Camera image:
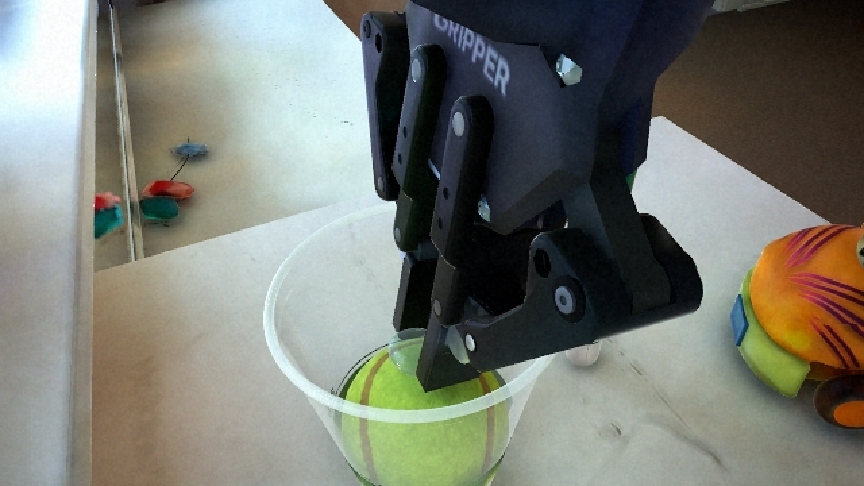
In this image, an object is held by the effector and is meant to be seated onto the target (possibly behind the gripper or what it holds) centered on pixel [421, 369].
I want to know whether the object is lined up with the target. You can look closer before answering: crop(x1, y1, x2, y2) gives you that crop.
crop(350, 290, 490, 430)
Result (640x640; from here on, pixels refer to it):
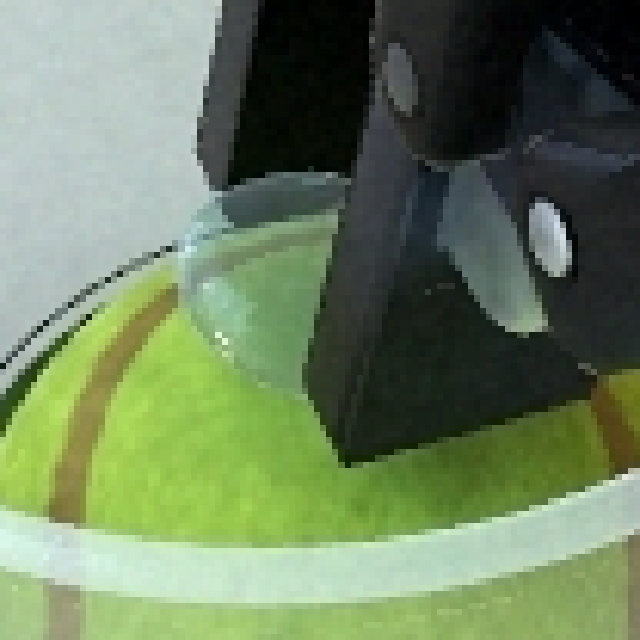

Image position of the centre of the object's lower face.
(302, 306)

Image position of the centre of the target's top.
(326, 360)

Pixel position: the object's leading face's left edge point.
(174, 292)

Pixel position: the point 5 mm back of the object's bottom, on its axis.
(318, 263)

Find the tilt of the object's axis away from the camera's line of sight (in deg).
42

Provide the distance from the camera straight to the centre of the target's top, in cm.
22.1 cm

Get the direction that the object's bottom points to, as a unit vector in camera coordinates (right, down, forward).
[-0.25, 0.75, 0.61]

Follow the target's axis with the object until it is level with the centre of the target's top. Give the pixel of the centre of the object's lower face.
(306, 357)

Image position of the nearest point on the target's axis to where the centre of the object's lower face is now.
(323, 308)

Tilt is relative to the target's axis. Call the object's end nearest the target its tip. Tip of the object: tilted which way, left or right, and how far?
17° to the left

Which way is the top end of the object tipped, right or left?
It's tipped right.

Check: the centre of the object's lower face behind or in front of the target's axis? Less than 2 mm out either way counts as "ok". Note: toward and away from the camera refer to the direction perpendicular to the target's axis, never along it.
ok
